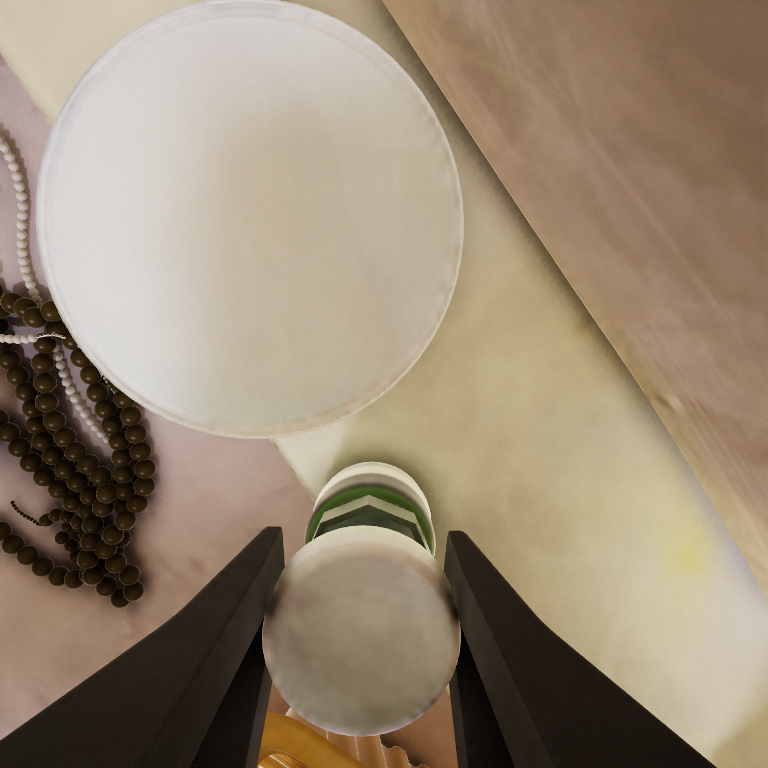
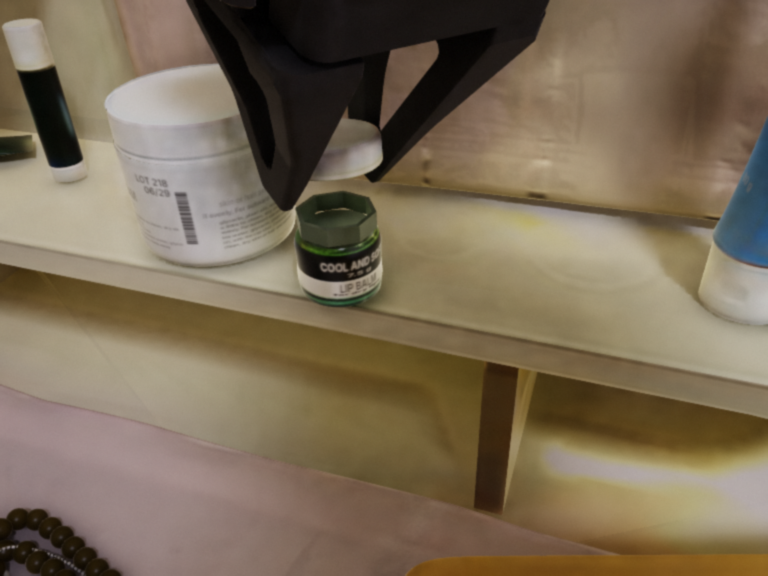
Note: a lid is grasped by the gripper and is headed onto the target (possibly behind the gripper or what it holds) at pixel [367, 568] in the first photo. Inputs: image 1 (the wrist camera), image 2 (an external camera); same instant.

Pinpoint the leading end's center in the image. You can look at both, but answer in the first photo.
(363, 616)
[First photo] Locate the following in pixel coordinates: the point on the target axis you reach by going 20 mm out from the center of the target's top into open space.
(363, 622)
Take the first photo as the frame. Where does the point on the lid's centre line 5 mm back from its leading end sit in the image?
(362, 630)
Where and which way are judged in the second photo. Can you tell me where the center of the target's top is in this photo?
(335, 209)
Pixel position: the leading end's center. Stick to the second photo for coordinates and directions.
(331, 161)
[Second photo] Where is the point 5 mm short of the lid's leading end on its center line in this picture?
(330, 146)
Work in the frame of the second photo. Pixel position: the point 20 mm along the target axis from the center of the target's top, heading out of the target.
(331, 153)
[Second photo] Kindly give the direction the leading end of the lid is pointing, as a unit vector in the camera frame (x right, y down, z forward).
[0.06, 0.85, 0.53]
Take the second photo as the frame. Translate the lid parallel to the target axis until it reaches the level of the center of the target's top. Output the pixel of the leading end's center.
(335, 210)
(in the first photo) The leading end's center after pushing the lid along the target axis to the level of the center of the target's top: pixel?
(366, 570)
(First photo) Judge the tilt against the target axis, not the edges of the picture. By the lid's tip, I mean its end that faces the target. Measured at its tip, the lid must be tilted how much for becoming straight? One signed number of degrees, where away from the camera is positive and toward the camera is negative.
-4°
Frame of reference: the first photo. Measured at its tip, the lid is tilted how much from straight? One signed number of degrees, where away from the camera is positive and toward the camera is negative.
+4°
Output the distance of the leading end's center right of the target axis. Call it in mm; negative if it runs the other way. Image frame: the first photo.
-0.2
